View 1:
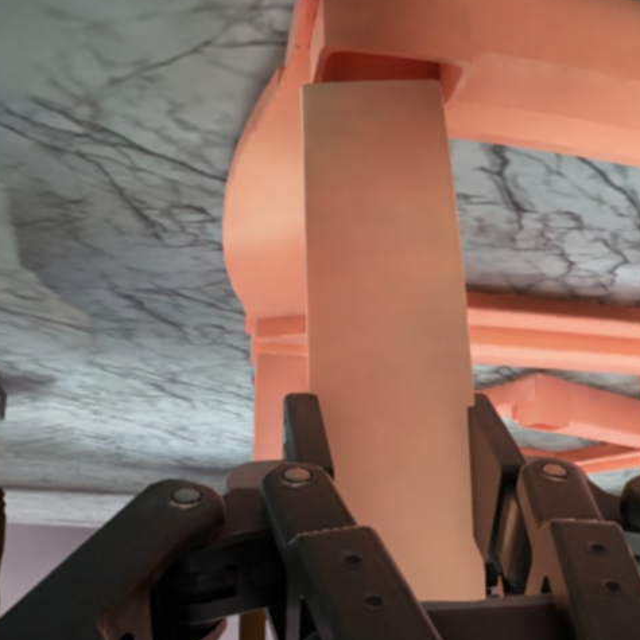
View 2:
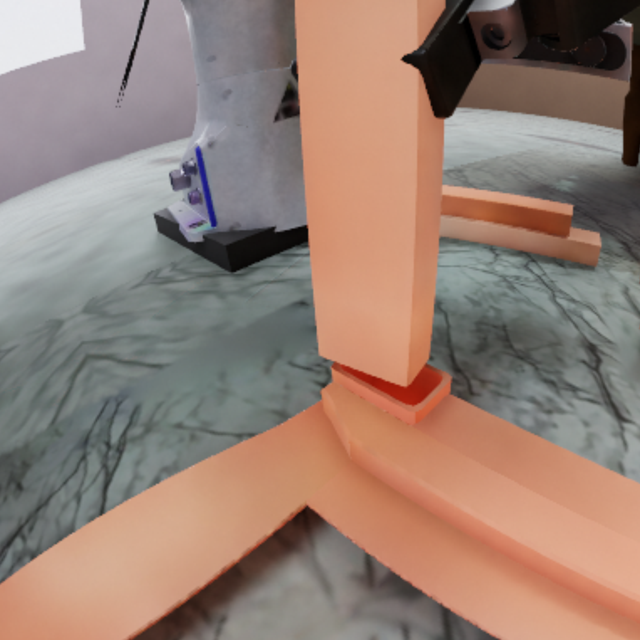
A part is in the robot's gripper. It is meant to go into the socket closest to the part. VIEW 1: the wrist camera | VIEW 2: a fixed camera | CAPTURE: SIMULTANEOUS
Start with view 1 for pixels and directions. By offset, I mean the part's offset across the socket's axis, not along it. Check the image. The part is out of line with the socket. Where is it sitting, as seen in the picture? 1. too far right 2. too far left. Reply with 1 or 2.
2

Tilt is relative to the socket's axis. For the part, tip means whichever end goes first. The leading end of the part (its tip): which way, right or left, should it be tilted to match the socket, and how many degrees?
Right, 1.7°

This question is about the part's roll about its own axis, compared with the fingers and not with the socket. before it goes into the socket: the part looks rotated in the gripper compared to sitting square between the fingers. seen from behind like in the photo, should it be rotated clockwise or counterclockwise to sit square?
clockwise

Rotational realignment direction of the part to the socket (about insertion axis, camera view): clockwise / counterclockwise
clockwise

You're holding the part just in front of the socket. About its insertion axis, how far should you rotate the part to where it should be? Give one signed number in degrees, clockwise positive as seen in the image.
+10.8°

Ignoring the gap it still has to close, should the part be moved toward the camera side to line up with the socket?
Yes
